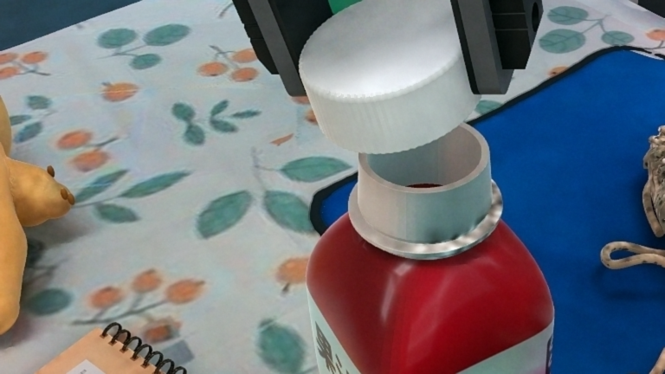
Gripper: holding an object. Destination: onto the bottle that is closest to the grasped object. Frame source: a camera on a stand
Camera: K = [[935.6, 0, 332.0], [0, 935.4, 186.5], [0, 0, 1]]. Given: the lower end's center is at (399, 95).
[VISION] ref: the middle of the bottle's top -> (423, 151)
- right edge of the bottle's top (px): (490, 149)
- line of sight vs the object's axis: 53°
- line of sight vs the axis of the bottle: 53°
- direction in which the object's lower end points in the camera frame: [0.29, 0.70, 0.65]
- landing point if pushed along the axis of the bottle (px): (402, 161)
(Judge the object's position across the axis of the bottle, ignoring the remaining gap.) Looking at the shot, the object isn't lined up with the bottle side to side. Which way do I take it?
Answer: Right
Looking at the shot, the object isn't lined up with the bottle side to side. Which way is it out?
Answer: Left
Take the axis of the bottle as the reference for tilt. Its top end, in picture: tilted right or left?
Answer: left
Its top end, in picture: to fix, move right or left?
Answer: right
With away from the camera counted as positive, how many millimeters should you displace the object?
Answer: 4 mm
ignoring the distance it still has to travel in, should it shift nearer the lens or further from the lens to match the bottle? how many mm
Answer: further from the lens, 4 mm
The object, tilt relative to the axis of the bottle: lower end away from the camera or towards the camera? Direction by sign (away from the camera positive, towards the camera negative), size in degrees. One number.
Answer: 4
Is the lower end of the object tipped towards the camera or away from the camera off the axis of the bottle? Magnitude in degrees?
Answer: 4° away
